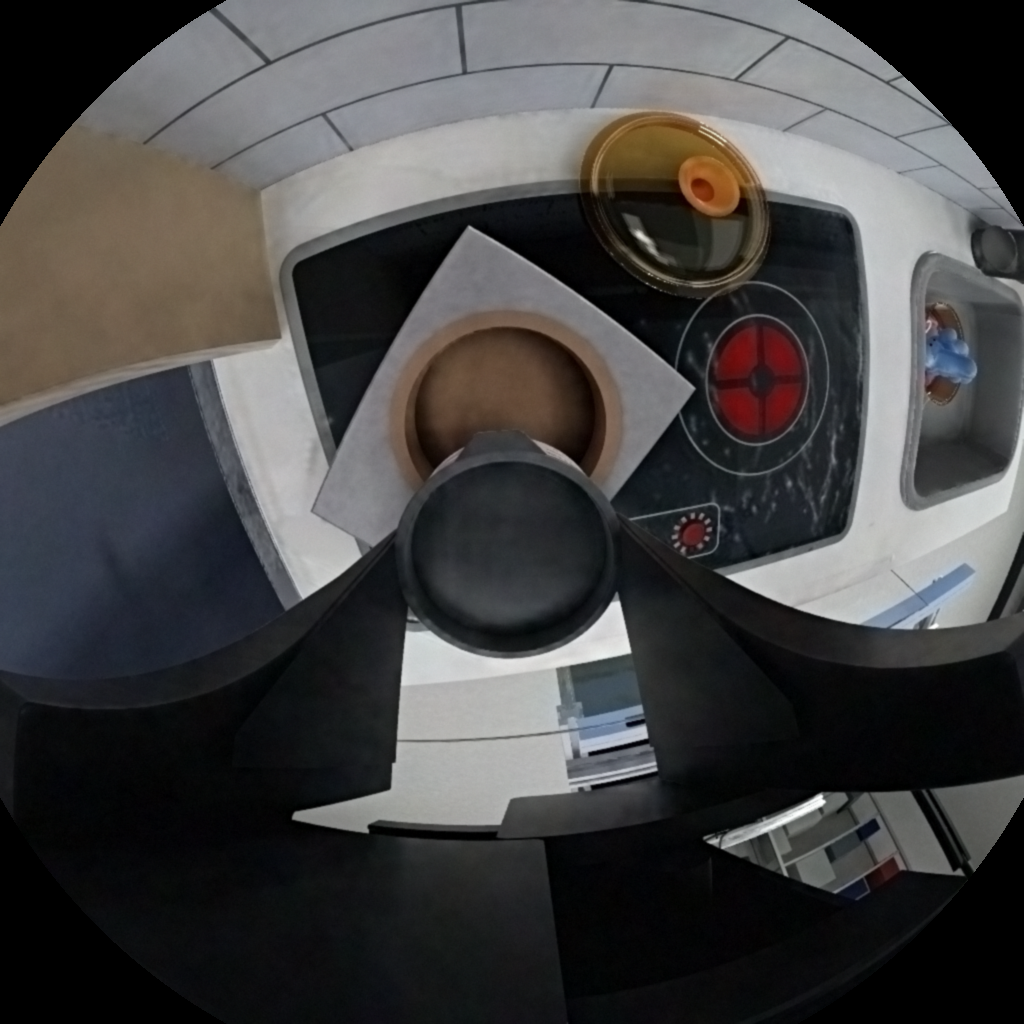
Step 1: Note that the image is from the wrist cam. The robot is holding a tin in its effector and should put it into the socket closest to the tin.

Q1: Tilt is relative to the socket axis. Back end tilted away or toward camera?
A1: toward
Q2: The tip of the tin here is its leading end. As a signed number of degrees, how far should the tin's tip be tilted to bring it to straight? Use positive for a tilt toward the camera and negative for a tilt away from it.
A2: +7°
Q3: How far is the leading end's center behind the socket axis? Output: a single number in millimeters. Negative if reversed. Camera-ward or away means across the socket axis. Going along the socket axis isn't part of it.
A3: 33.4
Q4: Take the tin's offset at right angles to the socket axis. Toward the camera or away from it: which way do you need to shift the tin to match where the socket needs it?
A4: Toward
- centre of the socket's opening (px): (505, 429)
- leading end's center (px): (508, 530)
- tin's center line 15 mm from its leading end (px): (508, 548)
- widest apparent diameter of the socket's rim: 201 px
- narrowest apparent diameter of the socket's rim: 194 px
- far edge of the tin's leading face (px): (512, 610)
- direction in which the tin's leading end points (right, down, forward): [-0.02, -0.32, 0.95]
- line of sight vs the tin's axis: 21°
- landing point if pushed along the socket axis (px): (507, 519)
